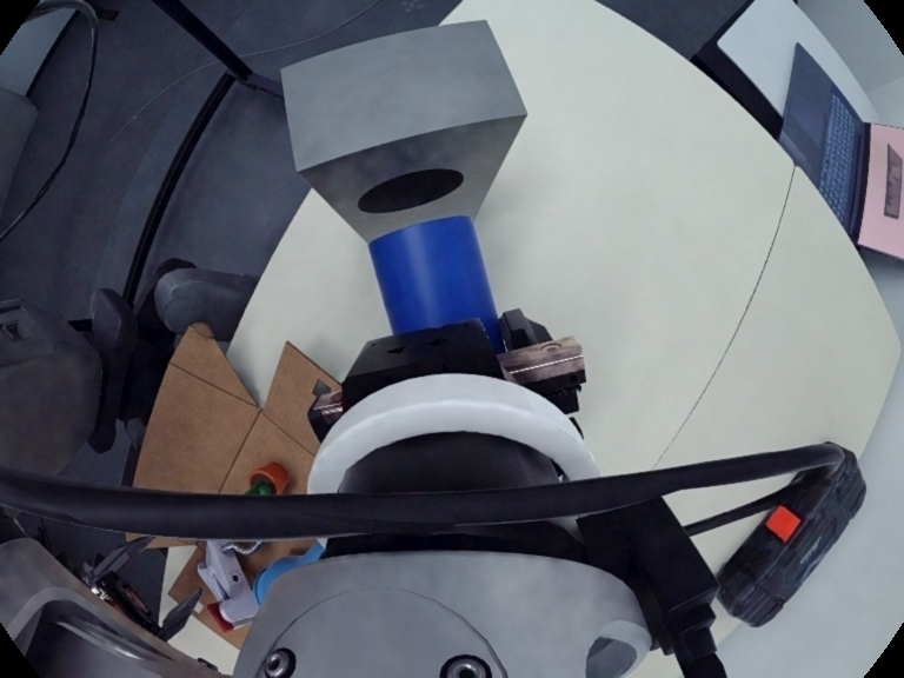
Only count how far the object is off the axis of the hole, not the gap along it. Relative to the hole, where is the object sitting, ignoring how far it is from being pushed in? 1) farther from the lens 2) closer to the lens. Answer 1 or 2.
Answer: 2

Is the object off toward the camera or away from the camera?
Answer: toward the camera

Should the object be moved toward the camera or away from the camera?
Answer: away from the camera

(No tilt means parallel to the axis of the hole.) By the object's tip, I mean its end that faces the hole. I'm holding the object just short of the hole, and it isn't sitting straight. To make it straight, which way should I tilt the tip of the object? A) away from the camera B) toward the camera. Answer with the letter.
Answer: A

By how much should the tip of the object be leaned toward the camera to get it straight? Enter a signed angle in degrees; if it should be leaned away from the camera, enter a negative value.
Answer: -5.3°

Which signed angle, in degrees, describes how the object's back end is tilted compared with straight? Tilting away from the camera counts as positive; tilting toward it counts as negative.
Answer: +5.3°
